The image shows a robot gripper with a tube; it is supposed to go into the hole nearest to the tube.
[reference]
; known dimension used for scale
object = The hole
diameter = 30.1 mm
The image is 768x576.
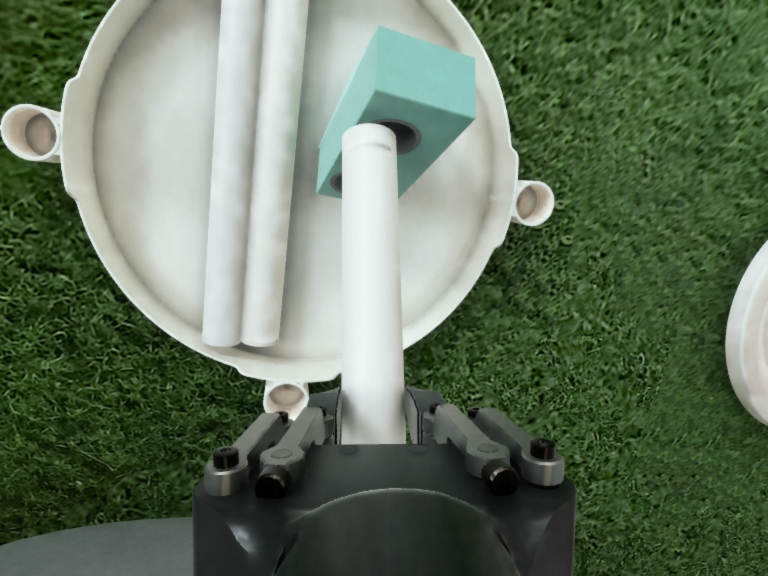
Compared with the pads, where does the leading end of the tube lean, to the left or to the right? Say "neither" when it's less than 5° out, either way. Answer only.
neither
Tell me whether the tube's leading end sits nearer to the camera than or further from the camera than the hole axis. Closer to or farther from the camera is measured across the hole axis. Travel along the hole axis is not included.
nearer
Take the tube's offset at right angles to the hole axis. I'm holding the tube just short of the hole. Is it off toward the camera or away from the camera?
It's off toward the camera.
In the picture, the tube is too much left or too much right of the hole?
Too much left
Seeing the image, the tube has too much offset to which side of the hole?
The left
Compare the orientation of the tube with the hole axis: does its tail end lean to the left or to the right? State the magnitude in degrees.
3.3° right
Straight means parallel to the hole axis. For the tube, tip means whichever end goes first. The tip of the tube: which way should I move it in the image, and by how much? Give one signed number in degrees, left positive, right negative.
-3.3°
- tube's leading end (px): (369, 139)
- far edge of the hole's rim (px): (388, 152)
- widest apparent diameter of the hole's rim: 53 px
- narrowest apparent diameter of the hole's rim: 30 px
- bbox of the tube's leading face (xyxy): [342, 122, 396, 153]
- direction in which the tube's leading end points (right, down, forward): [-0.02, -0.96, 0.27]
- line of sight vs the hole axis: 56.9°
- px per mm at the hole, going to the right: 1.8
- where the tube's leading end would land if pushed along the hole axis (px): (369, 129)
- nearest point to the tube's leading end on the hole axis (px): (389, 147)
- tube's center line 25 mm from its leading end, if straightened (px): (367, 180)
